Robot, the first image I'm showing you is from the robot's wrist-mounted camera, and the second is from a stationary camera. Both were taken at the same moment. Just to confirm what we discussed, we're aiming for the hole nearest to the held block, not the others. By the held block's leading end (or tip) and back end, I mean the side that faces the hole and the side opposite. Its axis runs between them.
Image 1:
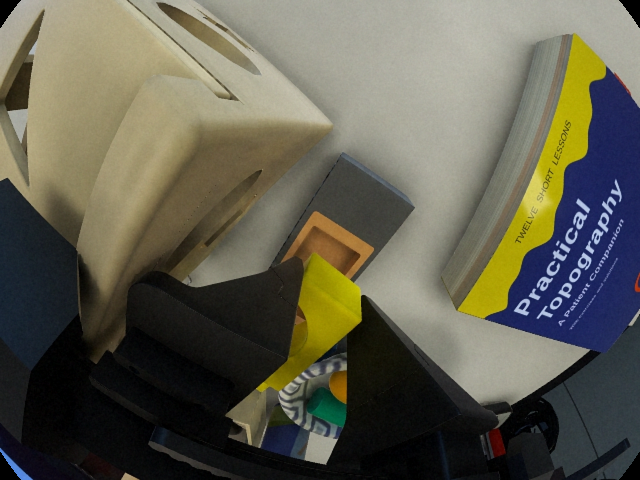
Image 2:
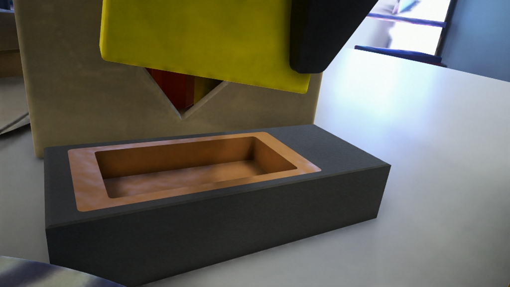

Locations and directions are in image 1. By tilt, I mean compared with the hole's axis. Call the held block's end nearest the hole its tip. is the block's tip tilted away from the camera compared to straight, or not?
yes
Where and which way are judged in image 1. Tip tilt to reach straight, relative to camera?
9° toward the camera.
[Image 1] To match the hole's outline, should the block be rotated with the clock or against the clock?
against
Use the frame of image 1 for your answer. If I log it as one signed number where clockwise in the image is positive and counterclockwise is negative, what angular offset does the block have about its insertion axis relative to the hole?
6°
